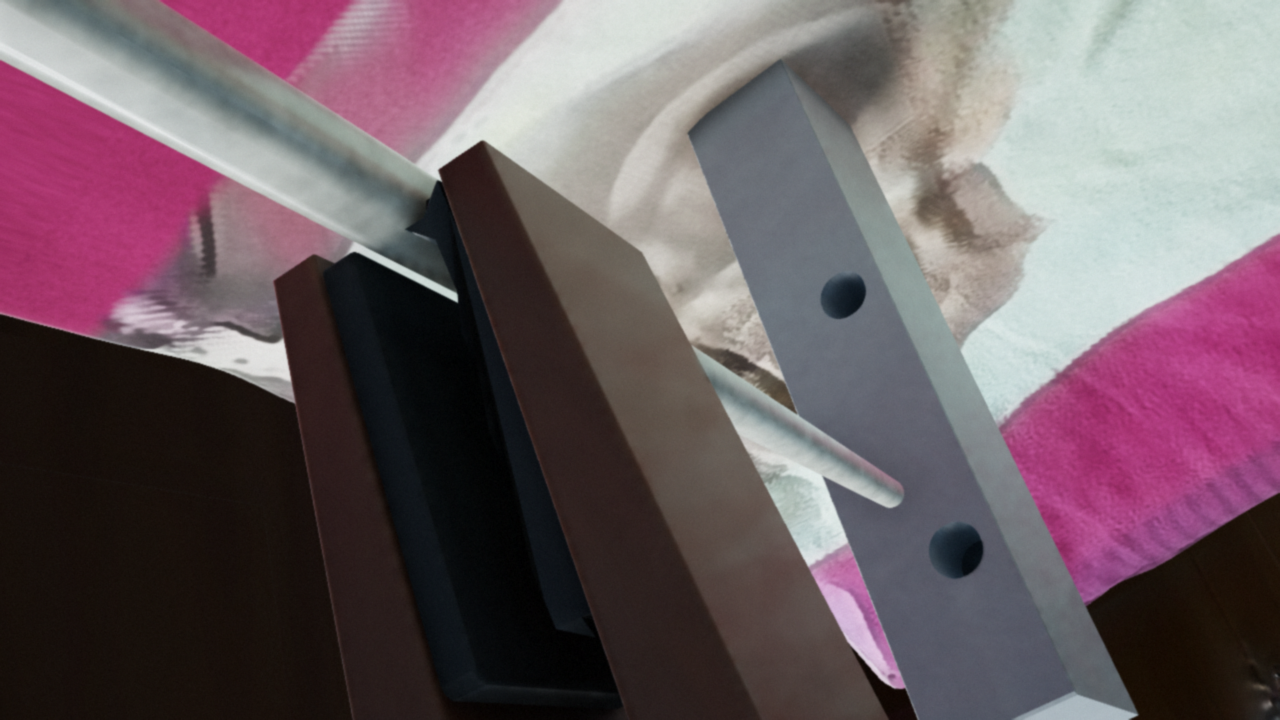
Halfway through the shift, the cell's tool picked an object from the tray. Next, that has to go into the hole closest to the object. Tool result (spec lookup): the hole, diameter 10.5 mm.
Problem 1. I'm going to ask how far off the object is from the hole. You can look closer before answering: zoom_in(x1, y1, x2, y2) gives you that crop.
zoom_in(750, 300, 1090, 640)
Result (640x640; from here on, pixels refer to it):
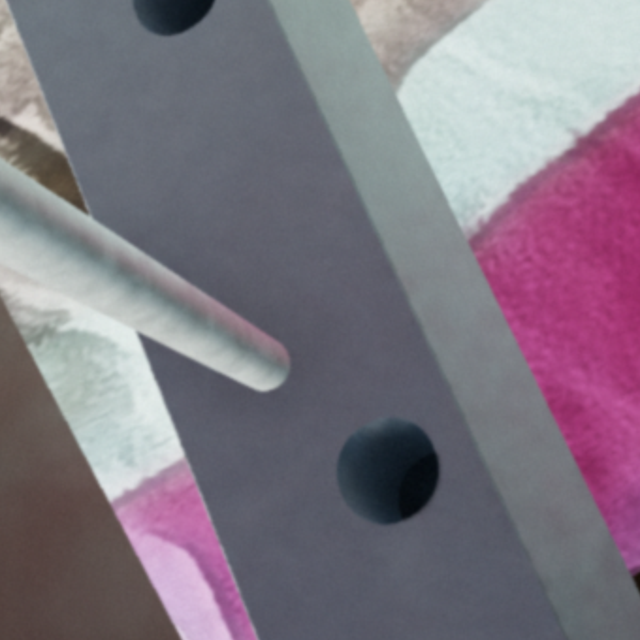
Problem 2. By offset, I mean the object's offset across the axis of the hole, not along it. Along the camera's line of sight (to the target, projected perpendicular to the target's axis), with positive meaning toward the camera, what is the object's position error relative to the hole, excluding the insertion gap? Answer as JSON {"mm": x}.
{"mm": 0.7}
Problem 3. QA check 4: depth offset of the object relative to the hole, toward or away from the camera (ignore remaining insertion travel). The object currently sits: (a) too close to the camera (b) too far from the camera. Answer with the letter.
a
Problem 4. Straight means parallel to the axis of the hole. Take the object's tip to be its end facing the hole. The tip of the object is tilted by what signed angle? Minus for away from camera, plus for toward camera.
-10.0°
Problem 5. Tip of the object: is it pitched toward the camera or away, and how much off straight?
Away, 10.0°
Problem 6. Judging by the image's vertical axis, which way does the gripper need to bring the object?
Down
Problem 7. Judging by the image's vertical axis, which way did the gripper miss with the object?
Up
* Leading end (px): (267, 366)
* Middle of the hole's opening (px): (387, 470)
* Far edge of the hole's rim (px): (342, 447)
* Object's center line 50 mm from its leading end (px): (65, 250)
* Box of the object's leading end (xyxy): [242, 340, 293, 392]
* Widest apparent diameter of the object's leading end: 53 px
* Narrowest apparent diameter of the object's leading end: 51 px
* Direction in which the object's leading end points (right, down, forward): [0.45, 0.25, 0.85]
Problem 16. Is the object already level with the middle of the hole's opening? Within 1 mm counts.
No
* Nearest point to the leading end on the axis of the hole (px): (242, 400)
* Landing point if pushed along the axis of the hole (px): (410, 439)
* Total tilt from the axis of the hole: 10.1°
